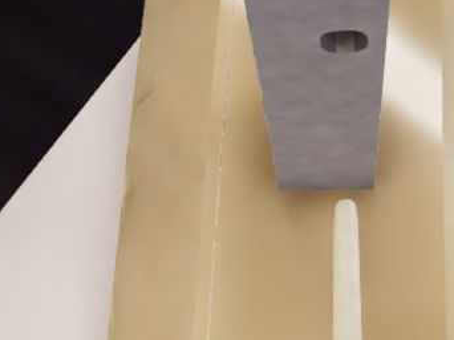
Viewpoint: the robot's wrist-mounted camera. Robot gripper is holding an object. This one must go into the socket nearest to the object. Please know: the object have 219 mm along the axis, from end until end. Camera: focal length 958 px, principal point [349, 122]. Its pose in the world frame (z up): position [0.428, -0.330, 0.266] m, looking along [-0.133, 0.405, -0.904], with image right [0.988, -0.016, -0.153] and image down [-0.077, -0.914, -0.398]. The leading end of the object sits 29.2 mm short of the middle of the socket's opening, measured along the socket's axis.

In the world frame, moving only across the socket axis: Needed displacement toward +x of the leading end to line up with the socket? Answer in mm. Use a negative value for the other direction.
-0.1
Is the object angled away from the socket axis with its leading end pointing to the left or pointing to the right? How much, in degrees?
0°
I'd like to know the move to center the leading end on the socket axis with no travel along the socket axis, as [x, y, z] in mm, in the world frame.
[-0.1, 0.0, -1.8]
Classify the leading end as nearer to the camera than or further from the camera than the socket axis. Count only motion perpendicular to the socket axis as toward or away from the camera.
Nearer
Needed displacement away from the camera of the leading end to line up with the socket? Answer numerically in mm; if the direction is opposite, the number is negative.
1.8
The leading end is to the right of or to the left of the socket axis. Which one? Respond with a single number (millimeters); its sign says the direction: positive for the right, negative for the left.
-0.1
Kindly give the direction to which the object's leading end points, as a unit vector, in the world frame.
[-0.04, 0.96, -0.26]
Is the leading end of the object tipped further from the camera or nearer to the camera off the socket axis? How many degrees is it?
Further, 15°
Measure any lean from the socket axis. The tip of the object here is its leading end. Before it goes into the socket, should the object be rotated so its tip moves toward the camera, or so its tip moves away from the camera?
It should be rotated so its tip moves toward the camera.
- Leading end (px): [345, 203]
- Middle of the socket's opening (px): [343, 41]
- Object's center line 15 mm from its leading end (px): [346, 289]
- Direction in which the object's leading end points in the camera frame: [-0.01, -0.78, 0.63]
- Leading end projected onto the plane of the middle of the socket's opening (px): [343, 36]
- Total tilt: 15°
